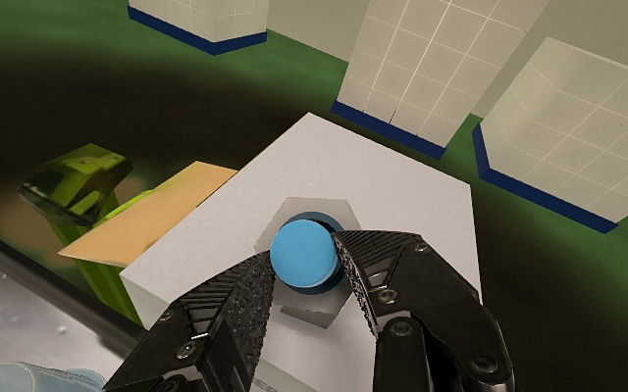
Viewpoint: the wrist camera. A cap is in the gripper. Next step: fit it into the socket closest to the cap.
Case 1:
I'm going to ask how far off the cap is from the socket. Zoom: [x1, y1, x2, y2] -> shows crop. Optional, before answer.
[260, 190, 390, 320]
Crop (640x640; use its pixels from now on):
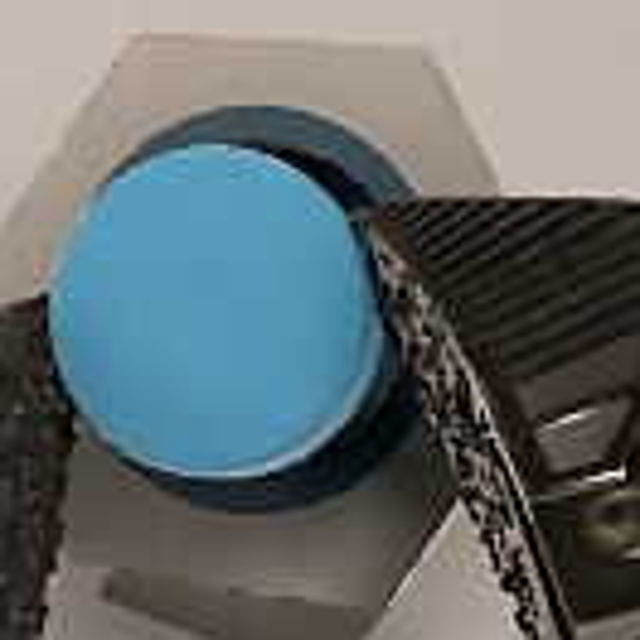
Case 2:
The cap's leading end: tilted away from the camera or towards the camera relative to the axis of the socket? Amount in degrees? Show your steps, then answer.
If it were straight, the cap would be seen about 17° from end-on
It's seen about 10° from end-on
Its rear end leans 17 - 10 = 7° towards the camera, so its leading end points away from the camera
Answer: Away, 7 deg
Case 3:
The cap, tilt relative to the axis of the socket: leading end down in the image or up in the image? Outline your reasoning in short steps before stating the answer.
Leading end at x=229, y=316
10 mm back along its center line: x=215, y=308
If it were straight, that would be at x=201, y=316
The difference has a component of 8.0 px up in the image
At about 9.95 px/mm, that's 8.0 / 9.95 = 0.8 mm
Its rear end leans asin(0.8 / 10) = 5° that way, so its leading end points down in the image
Answer: Down
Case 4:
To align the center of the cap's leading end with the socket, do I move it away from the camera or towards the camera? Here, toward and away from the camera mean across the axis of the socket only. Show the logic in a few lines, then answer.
Leading end at x=229, y=316, socket at x=246, y=303
Gap along the axis ≈ 9.9 mm
Pushed straight in, it lands at x=254, y=317
Its miss has a component of 8.5 px towards the camera
Scale that way ≈ 8.22 px/mm
Offset = 8.5 / 8.22 = 1.0 mm
Answer: Away
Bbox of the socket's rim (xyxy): [93, 140, 410, 475]
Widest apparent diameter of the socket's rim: 335 px
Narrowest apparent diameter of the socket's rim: 316 px
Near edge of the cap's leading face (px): x=383, y=323
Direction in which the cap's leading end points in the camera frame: [0.12, 0.29, 0.95]
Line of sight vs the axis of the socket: 16 deg
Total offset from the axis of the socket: 1.9 mm
